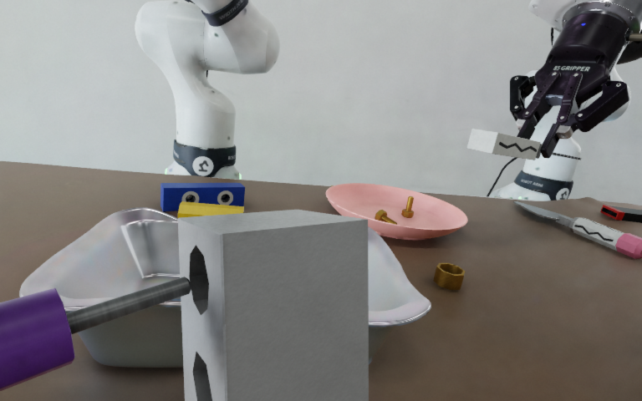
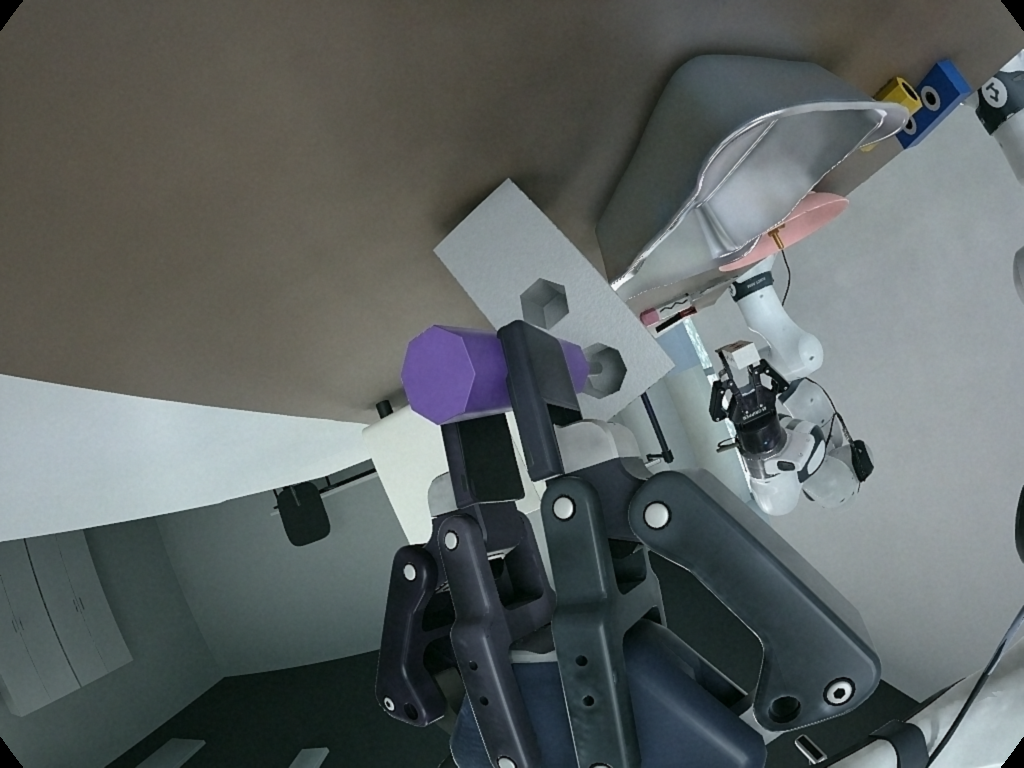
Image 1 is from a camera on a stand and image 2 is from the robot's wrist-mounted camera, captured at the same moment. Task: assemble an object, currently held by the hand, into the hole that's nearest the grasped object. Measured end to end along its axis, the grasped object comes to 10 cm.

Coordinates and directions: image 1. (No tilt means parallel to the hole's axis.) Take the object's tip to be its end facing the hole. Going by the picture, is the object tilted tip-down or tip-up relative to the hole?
tip-up
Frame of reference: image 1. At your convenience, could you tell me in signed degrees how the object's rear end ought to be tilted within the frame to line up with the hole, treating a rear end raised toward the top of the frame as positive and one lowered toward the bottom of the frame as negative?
+9°
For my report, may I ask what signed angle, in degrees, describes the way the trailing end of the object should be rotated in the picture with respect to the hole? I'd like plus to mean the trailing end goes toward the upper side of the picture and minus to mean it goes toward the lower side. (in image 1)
+9°
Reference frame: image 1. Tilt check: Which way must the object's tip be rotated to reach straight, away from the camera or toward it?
The tip must be rotated 7° toward the camera.
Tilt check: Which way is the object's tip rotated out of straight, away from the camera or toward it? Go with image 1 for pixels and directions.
The tip is rotated 7° away from the camera.
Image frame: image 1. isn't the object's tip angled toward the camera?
no
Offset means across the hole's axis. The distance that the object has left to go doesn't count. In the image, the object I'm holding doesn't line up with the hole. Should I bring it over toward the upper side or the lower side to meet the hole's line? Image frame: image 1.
upper
